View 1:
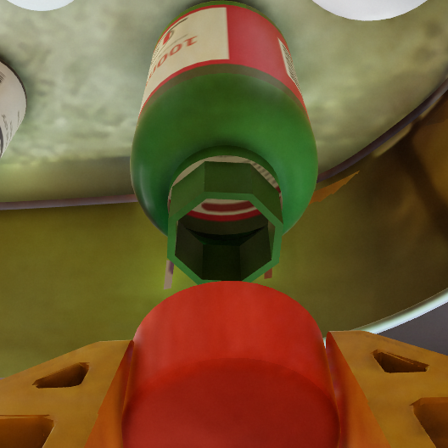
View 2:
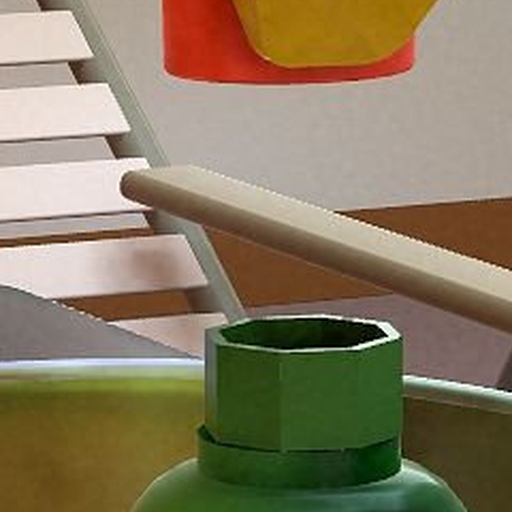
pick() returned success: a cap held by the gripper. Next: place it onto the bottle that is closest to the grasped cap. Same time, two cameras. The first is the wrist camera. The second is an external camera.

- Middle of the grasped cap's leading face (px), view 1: [227, 356]
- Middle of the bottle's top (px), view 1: [223, 241]
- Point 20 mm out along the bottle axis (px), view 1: [225, 319]
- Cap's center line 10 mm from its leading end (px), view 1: [229, 413]
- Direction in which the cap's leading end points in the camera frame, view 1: [-0.02, -0.43, 0.90]
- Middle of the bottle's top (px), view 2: [303, 332]
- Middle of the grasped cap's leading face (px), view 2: [289, 69]
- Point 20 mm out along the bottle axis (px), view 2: [303, 152]
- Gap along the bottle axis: 29.2 mm
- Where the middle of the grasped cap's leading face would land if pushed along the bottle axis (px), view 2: [289, 332]
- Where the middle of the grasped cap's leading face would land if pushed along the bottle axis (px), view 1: [225, 234]

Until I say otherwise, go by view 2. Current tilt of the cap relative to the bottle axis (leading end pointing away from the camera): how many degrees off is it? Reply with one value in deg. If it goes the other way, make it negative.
-0.2

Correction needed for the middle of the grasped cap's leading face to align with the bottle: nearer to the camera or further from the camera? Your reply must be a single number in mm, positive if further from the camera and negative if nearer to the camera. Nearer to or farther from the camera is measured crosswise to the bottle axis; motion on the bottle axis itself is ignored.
0.1

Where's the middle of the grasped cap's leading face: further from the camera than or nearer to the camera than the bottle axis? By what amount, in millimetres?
Nearer, 0.1 mm

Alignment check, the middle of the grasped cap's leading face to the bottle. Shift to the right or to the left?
Right

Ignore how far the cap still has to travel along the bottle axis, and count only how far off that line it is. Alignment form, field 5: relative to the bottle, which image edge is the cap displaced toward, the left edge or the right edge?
Left edge
